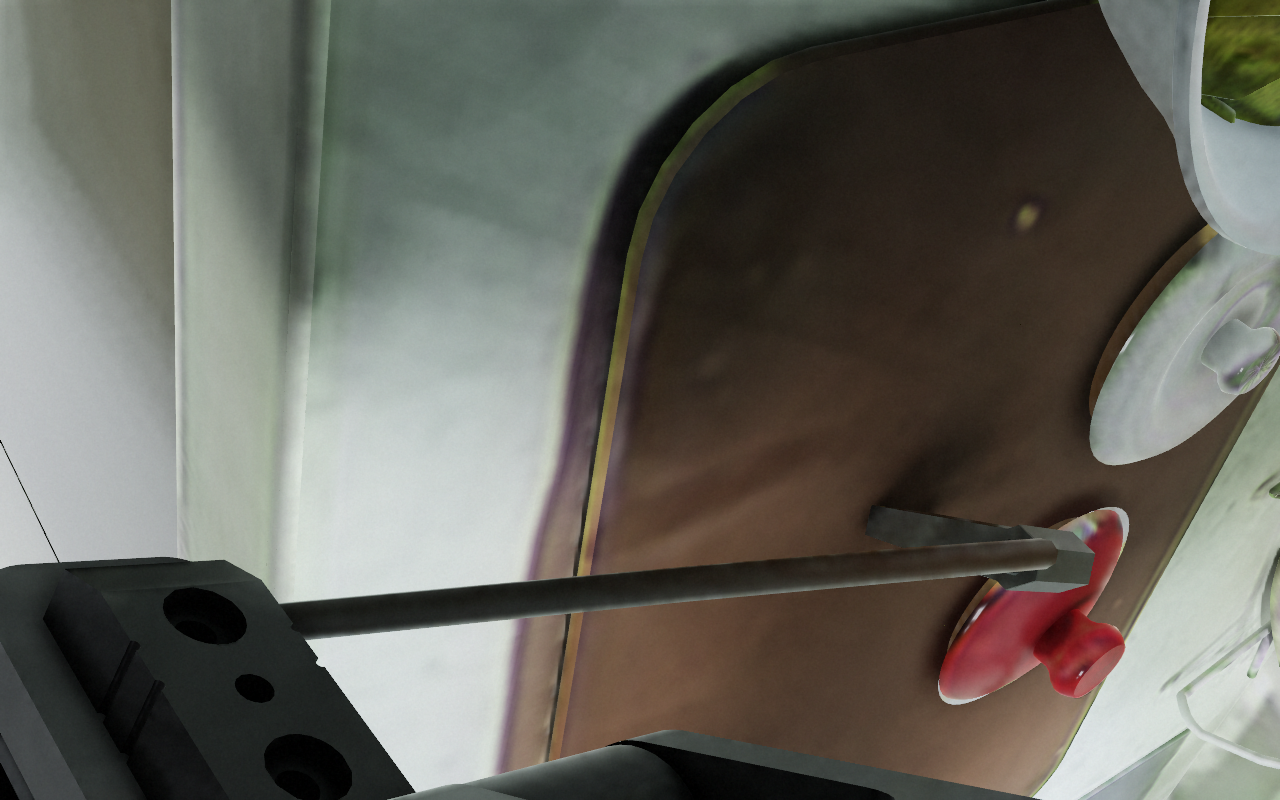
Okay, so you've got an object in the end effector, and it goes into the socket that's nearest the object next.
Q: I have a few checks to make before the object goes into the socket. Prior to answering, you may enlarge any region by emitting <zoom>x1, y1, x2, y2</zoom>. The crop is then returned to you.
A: <zoom>940, 450, 1110, 620</zoom>
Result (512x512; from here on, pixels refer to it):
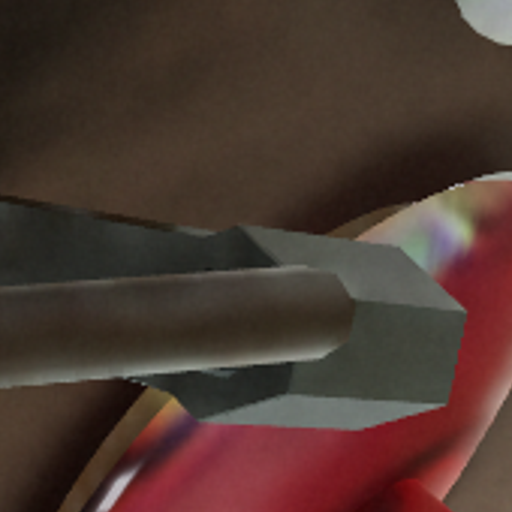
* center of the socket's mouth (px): (217, 323)
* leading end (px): (321, 310)
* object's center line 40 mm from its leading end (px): (74, 334)
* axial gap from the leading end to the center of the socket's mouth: 1 mm
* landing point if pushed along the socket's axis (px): (329, 311)

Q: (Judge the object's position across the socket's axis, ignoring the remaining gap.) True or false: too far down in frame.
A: False

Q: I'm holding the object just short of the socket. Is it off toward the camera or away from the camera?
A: It's off toward the camera.

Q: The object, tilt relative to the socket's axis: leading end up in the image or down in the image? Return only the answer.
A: up

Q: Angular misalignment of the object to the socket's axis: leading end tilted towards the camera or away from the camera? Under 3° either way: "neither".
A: neither
